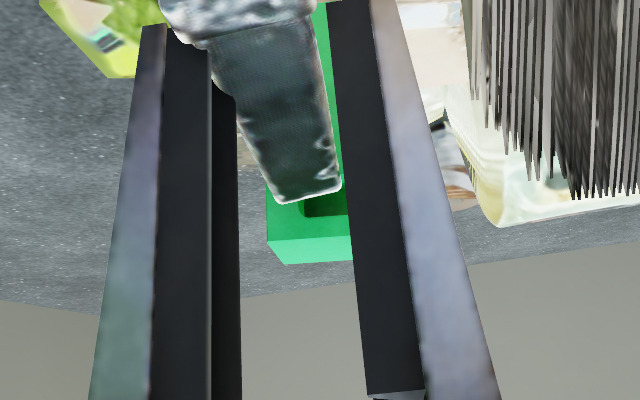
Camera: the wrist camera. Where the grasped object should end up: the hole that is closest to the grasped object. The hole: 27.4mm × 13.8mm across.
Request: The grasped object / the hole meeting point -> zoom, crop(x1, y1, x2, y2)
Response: crop(170, 60, 430, 320)
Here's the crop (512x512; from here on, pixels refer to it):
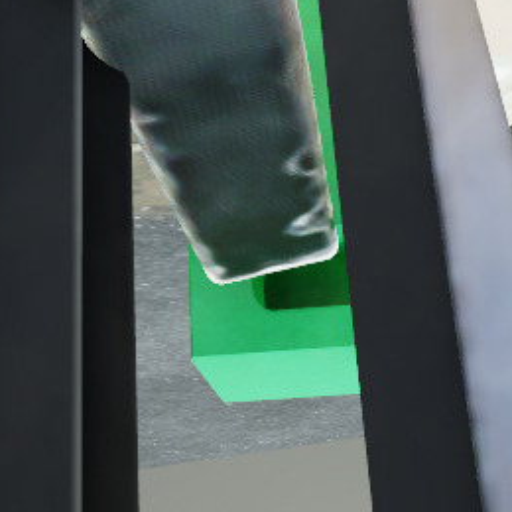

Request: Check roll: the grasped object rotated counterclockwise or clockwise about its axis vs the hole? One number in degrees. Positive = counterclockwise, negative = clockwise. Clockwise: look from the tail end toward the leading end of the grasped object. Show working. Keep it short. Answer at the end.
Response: Across its leading end, its midline runs from [209, 268] to [336, 238]
Matched to the hole, that would run from [208, 258] to [337, 248]
So it's rolled about 10° counterclockwise
=> +10

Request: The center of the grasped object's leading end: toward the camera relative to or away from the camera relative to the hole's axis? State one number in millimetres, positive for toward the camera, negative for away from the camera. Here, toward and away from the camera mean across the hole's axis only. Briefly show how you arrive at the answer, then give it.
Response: Leading end at [272, 253], hole at [334, 264]
Gap along the axis ≈ 2.4 mm
Pushed straight in, it lands at [274, 258]
Its miss has a component of 23.4 px away from the camera
Scale that way ≈ 5.83 px/mm
Offset = 23.4 / 5.83 = 4.0 mm
=> -4.0

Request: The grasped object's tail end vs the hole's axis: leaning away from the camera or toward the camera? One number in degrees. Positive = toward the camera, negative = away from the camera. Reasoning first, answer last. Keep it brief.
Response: If it were straight, the grasped object would be seen about 20° from end-on
It's seen about 21° from end-on
Its tail end leans 21 - 20 = 1° away from the camera, so its leading end points toward the camera
=> -1
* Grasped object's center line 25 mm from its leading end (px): [251, 193]
